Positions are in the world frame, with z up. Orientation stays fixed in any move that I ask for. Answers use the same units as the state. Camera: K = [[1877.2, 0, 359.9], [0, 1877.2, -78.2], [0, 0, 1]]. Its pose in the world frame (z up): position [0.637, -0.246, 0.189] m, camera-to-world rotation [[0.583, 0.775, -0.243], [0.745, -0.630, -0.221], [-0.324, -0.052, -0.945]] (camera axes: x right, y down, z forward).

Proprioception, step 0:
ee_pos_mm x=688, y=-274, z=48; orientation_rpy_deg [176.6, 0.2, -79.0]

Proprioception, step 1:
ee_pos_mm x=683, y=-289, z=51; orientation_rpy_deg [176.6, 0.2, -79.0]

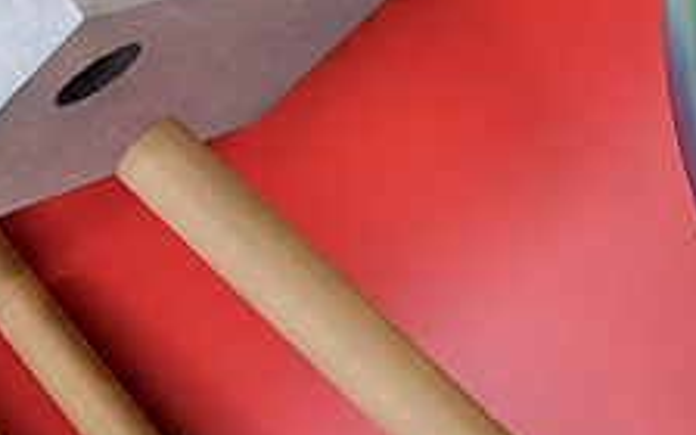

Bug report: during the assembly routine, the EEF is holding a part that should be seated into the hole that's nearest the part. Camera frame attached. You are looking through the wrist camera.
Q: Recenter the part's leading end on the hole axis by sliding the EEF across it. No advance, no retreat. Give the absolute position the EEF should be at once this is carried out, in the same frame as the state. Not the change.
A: x=683, y=-287, z=55

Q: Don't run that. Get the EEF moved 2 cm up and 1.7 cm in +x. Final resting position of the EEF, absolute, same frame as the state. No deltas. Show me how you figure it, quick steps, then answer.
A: Now at x=683, y=-289, z=51
Move by x=17, y=0, z=20
x: 683 + 17 = 700
y: -289 + 0 = -289
z: 51 + 20 = 71
=> x=700, y=-289, z=71
